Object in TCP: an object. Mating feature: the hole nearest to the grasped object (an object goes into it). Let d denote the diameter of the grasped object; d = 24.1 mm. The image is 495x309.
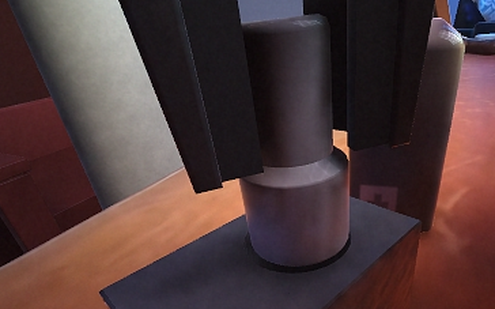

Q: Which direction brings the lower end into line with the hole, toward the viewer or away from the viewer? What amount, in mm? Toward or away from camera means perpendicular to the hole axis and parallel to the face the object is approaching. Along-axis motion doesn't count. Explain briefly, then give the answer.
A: Lower end at [299, 236], hole at [296, 237]
Gap along the axis ≈ 1.4 mm
Pushed straight in, it lands at [299, 240]
Its miss has a component of 3.8 px toward the viewer
Scale that way ≈ 2.3 px/mm
Offset = 3.8 / 2.3 = 1.7 mm
Answer: away, 1.7 mm
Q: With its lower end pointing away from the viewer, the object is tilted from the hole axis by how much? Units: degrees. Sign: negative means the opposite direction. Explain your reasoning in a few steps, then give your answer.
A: If it were straight, the object would be seen about 55° from end-on
It's seen about 55° from end-on
Its rear end leans 55 - 55 = 0°
Answer: 0
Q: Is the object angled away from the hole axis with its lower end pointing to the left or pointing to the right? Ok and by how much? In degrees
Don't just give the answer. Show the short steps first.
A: Lower end at [299, 236]
30 mm back along its center line: [287, 113]
If it were straight, that would be at [289, 113]
The difference has a component of 1.8 px to the left
At about 5.0 px/mm, that's 1.8 / 5.0 = 0.4 mm
Its rear end leans asin(0.4 / 30) = 1° that way, so its lower end points to the right
Answer: right, 1°
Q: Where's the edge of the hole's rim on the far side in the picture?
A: [294, 210]
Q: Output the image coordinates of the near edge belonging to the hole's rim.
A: [299, 273]
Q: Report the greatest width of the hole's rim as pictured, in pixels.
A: 108 px
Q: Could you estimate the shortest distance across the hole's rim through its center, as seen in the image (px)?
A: 62 px
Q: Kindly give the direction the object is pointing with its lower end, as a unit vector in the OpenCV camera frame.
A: [0.10, 0.84, 0.53]
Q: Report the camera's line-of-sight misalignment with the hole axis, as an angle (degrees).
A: 55°
